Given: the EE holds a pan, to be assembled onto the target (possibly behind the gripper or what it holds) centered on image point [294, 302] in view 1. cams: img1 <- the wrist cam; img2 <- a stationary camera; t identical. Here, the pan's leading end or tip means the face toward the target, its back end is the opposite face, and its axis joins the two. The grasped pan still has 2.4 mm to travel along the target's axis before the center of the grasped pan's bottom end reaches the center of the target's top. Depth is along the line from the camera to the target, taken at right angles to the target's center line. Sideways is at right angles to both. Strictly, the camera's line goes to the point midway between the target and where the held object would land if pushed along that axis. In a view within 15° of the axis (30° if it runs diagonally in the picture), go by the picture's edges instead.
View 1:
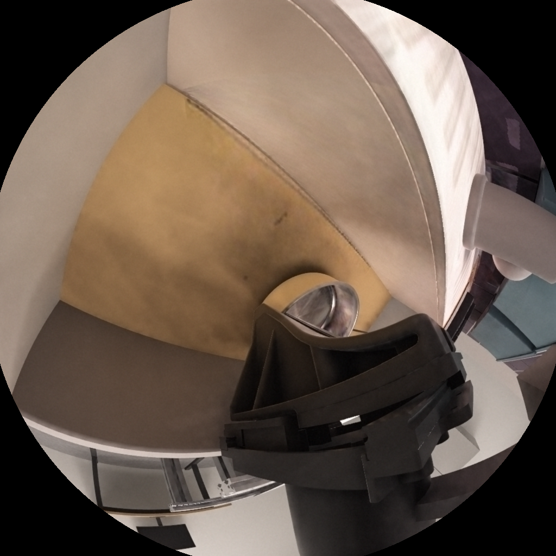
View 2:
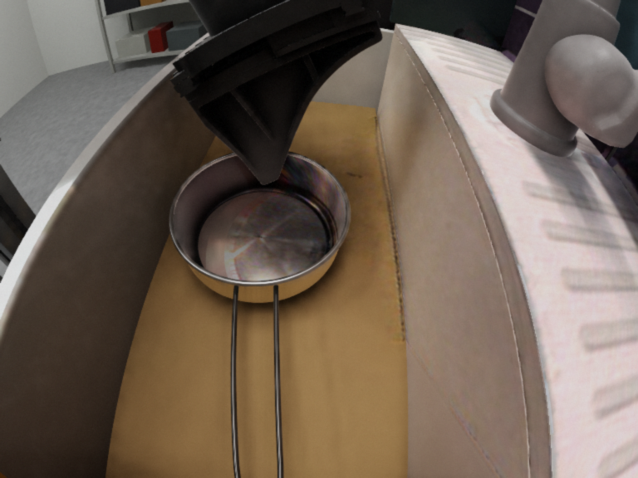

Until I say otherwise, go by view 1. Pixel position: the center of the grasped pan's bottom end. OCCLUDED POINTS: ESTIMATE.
(296, 316)
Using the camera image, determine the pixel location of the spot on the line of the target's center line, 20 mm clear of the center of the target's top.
(307, 315)
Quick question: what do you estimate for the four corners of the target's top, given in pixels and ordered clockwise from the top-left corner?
(163, 82), (392, 295), (334, 371), (59, 301)
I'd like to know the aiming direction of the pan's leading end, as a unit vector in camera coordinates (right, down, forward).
[-0.47, -0.40, 0.79]
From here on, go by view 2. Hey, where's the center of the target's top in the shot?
(280, 228)
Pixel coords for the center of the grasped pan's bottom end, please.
(261, 238)
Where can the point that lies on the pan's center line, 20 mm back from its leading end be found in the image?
(259, 216)
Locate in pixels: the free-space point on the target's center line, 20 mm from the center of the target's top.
(280, 206)
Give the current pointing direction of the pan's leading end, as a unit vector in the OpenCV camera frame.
[-0.10, 0.60, 0.79]
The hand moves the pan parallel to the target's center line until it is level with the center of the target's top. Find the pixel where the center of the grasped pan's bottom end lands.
(261, 240)
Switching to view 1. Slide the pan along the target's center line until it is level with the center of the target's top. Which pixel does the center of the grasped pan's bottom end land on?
(295, 315)
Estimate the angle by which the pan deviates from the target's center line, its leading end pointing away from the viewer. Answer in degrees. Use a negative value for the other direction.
1
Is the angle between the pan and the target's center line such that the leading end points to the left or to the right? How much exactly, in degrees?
1° left
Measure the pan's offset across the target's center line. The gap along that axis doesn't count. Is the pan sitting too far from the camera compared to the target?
Yes
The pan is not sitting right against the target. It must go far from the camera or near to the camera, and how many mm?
Near to the camera, by 13.5 mm.
